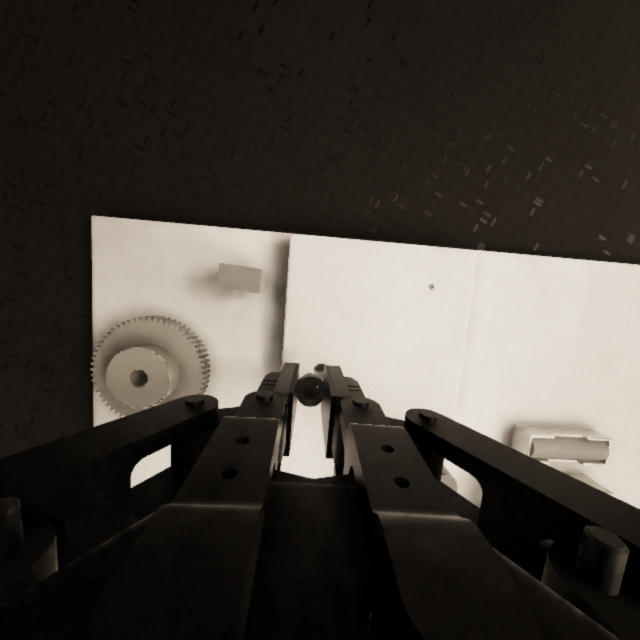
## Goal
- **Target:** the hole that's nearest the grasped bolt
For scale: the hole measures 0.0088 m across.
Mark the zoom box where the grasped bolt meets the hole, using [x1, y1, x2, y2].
[260, 350, 360, 450]
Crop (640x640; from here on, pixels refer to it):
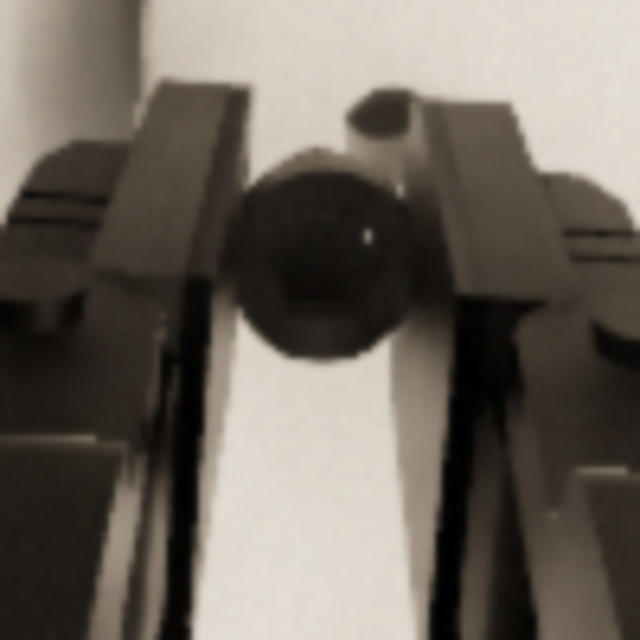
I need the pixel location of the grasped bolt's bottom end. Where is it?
(315, 198)
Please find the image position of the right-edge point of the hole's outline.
(442, 130)
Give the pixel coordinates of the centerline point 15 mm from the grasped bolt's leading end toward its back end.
(320, 230)
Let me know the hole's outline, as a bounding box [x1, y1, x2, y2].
[342, 88, 441, 185]
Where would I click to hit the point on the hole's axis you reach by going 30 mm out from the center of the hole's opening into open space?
(417, 258)
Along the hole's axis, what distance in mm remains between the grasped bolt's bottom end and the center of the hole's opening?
13.6 mm
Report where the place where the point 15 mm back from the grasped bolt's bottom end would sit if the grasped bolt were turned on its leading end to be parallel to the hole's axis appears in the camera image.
(319, 265)
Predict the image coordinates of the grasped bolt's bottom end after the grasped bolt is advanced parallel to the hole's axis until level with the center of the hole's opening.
(313, 148)
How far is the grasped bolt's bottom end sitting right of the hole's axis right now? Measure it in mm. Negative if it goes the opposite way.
-7.1
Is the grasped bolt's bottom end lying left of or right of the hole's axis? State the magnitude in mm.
7.1 mm left
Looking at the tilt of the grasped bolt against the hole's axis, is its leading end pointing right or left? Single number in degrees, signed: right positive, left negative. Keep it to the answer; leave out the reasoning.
-1.4
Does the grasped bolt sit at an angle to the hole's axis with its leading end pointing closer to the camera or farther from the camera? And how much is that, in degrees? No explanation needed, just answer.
9.7 deg farther
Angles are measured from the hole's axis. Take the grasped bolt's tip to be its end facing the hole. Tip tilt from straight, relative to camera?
9.7° away from the camera.
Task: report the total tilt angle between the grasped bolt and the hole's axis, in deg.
9.8
